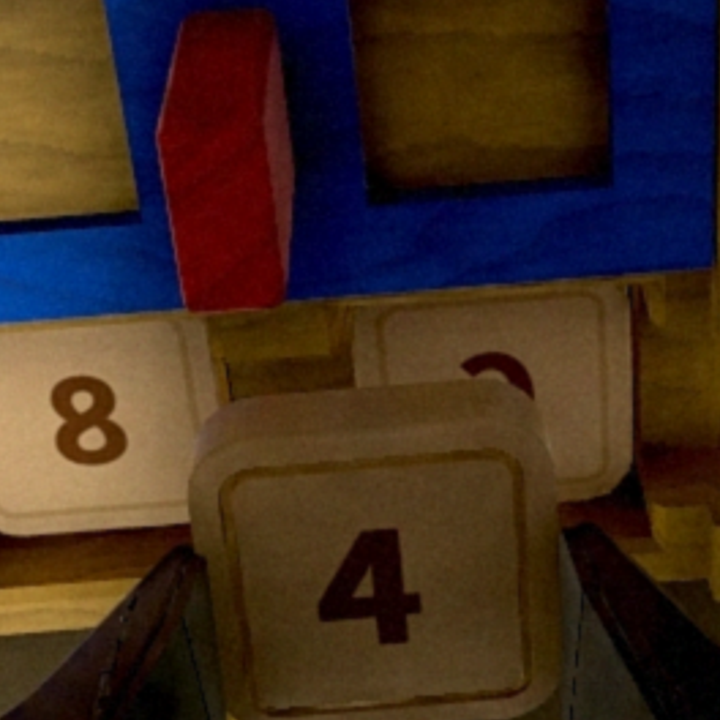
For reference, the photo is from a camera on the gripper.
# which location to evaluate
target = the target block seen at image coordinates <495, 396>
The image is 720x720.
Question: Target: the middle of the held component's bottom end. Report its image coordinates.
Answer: (380, 538)
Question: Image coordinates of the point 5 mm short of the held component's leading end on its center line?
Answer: (381, 571)
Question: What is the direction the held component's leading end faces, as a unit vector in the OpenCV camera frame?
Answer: [-0.06, -0.48, 0.87]
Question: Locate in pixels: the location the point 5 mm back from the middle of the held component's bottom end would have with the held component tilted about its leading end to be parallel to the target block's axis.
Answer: (380, 574)
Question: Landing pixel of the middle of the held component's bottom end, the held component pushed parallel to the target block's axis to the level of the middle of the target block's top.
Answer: (375, 309)
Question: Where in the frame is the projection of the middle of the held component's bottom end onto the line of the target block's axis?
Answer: (524, 634)
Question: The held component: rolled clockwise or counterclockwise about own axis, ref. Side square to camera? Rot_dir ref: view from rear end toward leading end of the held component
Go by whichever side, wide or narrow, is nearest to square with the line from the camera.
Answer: Counterclockwise
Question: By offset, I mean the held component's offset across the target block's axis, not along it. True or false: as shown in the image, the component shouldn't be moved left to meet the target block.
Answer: True
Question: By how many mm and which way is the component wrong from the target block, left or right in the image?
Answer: 11.3 mm left
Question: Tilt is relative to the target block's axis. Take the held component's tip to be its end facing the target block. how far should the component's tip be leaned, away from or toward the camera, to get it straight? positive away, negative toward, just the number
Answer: -4°
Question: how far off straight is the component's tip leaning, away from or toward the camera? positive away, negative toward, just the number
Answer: +4°
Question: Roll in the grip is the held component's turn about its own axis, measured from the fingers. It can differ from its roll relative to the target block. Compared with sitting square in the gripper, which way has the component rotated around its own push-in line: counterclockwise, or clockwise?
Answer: It has rotated counterclockwise, by 2 degrees.
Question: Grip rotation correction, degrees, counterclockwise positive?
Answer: -2°
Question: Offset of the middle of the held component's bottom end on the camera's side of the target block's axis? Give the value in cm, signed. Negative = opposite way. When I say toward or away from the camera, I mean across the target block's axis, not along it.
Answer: 1.10
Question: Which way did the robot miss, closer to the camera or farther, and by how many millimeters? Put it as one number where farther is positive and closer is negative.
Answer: -11.0 mm
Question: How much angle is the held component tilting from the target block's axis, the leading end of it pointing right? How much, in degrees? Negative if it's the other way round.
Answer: -1
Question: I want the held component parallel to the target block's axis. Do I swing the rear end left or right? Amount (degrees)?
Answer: Left, 1°
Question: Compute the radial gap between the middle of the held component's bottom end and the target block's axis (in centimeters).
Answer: 1.58 cm
